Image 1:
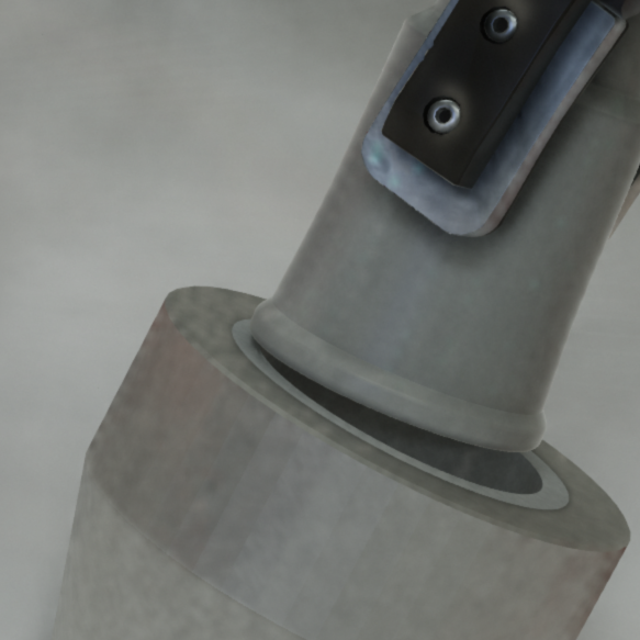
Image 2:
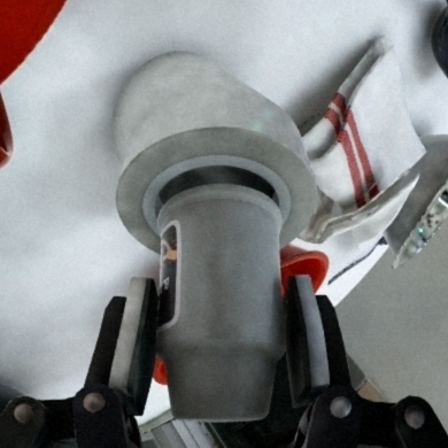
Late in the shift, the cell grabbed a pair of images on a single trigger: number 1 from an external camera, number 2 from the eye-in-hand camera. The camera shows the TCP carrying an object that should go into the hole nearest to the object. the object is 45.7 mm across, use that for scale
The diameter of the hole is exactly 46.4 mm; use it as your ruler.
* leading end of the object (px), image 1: (391, 390)
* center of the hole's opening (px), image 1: (401, 412)
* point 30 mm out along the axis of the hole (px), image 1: (497, 231)
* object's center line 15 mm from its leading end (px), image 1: (432, 296)
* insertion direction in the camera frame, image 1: [-0.46, 0.87, 0.19]
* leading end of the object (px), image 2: (219, 221)
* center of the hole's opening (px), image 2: (217, 212)
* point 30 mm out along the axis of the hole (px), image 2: (219, 282)
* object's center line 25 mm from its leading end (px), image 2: (221, 282)
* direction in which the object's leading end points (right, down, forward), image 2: [0.04, -0.73, 0.68]
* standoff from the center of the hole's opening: 2.2 mm
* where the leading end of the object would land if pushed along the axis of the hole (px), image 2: (219, 216)
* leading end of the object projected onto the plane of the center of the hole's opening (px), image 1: (384, 403)
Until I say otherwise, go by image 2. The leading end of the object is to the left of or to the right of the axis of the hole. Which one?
right
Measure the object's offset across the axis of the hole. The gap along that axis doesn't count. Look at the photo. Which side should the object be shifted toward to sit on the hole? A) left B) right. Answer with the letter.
A
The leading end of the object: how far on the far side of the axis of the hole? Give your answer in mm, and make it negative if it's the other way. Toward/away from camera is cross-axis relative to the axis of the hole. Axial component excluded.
2.6
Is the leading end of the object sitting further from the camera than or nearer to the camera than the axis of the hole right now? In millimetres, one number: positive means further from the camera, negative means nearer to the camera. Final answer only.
2.6
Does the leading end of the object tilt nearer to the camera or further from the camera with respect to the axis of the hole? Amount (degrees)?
5 deg nearer
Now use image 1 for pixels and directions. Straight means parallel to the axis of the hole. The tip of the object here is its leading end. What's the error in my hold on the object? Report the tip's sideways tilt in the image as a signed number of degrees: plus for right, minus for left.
5°
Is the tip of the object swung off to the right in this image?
Yes.
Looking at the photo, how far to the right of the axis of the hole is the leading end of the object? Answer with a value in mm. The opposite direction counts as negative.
-2.7
